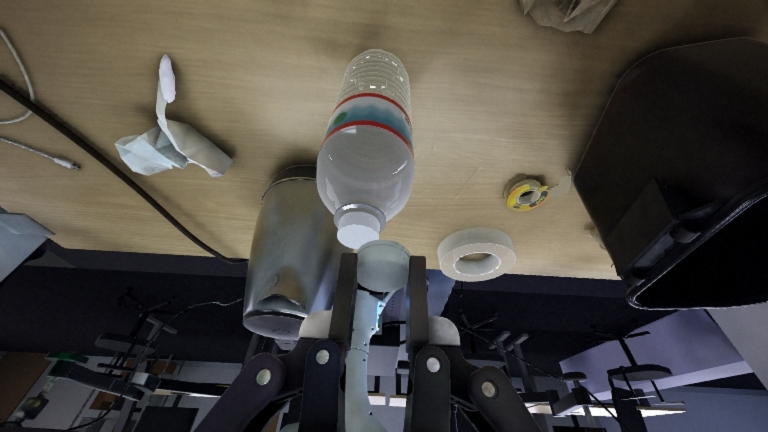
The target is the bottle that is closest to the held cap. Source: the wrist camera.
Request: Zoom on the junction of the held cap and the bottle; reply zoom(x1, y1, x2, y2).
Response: zoom(290, 140, 450, 300)
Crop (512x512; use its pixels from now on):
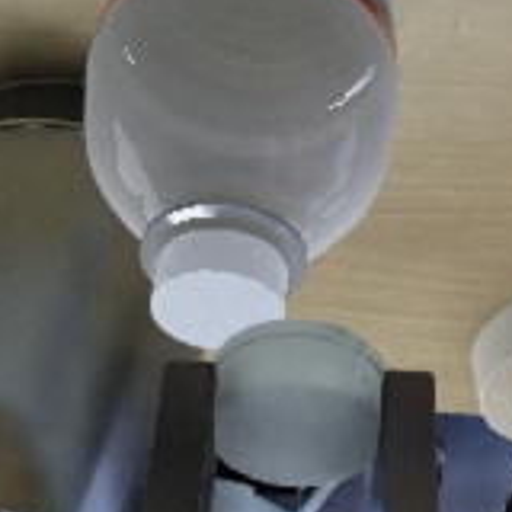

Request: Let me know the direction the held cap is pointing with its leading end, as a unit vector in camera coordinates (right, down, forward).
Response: [0.04, -0.66, 0.75]

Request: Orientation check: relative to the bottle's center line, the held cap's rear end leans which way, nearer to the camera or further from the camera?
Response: nearer

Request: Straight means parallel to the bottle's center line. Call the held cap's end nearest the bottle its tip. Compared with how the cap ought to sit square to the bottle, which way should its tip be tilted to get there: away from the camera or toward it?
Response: Toward it

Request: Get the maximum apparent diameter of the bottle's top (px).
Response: 134 px

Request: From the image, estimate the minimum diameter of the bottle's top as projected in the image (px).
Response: 78 px

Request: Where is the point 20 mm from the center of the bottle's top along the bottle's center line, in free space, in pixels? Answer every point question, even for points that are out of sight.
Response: (204, 421)

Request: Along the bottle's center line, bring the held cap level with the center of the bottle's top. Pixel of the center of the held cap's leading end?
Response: (301, 322)

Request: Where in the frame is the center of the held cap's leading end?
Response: (298, 379)

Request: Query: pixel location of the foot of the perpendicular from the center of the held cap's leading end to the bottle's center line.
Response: (210, 369)

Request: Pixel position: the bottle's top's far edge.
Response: (217, 350)

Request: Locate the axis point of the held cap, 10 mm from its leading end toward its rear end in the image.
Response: (295, 431)

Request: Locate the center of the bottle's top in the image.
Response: (217, 313)

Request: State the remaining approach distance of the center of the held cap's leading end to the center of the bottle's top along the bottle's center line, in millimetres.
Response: 11 mm

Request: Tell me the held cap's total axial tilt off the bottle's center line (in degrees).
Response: 8°

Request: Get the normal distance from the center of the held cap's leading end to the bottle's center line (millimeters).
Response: 14 mm
